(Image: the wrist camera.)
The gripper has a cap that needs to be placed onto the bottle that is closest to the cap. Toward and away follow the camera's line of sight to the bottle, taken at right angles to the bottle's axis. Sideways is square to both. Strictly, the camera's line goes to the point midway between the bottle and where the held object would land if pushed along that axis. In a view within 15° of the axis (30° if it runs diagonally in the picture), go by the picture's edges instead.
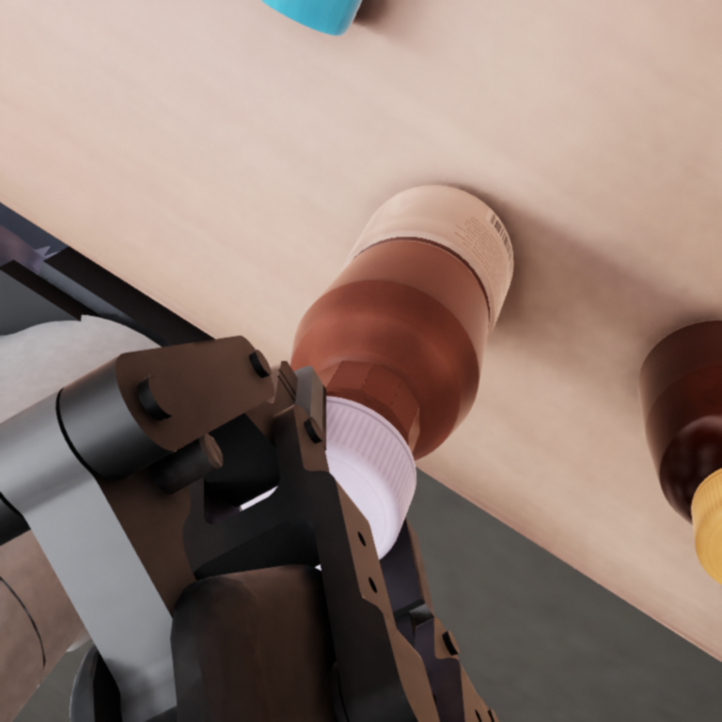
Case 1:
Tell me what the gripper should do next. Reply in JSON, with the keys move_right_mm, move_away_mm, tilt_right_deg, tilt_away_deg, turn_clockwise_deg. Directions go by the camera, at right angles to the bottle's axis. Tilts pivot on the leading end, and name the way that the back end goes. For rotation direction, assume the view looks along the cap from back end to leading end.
{"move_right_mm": -0.3, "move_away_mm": 5.7, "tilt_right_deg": 0, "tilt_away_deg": -1, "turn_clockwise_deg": 0}
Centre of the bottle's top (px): (347, 441)
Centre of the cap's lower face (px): (338, 462)
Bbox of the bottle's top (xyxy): [288, 386, 409, 493]
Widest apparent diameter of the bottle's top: 127 px
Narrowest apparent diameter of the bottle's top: 100 px
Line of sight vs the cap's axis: 40.7 degrees
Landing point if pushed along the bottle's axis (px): (355, 427)
